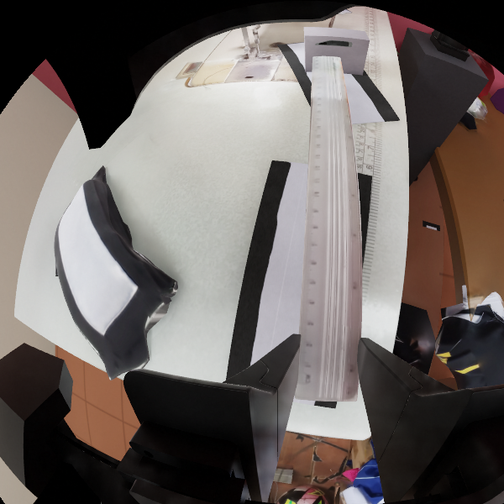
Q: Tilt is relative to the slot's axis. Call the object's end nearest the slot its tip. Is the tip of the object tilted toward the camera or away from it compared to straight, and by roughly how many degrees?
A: Away from the camera, 7°
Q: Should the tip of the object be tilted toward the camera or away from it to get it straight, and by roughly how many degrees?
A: Toward the camera, 7°
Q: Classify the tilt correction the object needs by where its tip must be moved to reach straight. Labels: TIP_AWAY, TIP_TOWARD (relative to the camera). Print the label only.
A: TIP_TOWARD
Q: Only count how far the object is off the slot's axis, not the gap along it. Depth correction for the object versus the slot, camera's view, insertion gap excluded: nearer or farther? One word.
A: nearer
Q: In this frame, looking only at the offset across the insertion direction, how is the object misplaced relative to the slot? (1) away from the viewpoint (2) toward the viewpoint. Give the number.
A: 1
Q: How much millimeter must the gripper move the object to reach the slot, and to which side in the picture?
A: 11.2 mm to the right
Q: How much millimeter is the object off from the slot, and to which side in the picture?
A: 11.2 mm to the left
